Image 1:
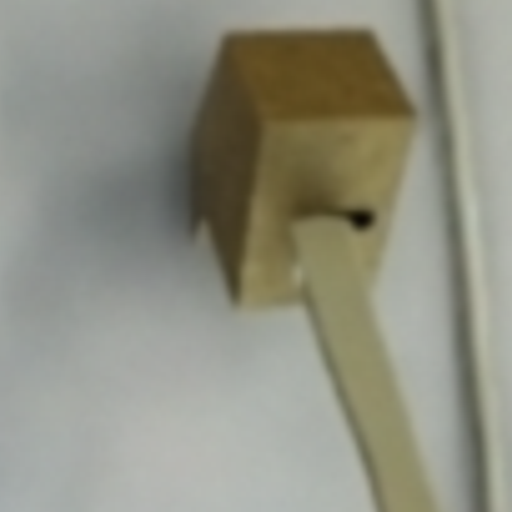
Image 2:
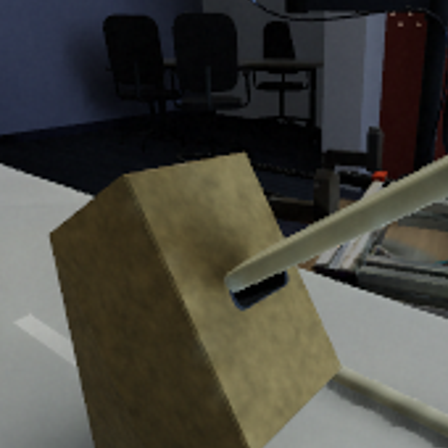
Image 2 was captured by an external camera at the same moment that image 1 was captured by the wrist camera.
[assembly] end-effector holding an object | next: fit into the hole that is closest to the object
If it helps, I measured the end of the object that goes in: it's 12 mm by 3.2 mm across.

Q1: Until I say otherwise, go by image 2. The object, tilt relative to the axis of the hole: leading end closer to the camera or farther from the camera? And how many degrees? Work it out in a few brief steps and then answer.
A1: Leading end at [243, 273]
30 mm back along its center line: [379, 208]
If it were straight, that would be at [394, 210]
The difference has a component of 12.7 px closer to the camera
At about 3.71 px/mm, that's 12.7 / 3.71 = 3.4 mm
Its tail end leans asin(3.4 / 30) = 7° that way, so its leading end points farther from the camera
So: Farther, 7°
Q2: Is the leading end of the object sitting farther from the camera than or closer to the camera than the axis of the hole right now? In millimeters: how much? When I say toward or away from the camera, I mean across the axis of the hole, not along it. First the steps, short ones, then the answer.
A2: Image 2: leading end at [243, 273], hole at [260, 283]
Image 1: leading end at [315, 218], hole at [336, 221]
Let g be the gap along the axis, d the offset away from image 2's camera, and s the offset downward in image 2
s ≈ -2.7 mm
In image 2 it looks -2.2 mm out along the axis: 0.71 g + 0.7 d + 0.02 s = -2.2
In image 1 it looks -3.2 mm across the axis (right is positive): 0.87 d - 0.49 s = -3.2
Solving: g = 2.1 mm, d = -5.2 mm
So: Closer, 5.2 mm
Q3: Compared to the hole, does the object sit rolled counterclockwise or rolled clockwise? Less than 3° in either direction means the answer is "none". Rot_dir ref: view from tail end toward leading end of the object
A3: Counterclockwise
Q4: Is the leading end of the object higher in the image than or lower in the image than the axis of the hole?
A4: Higher
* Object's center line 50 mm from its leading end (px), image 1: [364, 420]
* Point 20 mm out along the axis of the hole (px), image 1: [366, 296]
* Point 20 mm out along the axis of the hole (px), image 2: [349, 249]
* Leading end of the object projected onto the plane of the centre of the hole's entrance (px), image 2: [235, 276]
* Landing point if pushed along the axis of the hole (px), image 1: [312, 211]
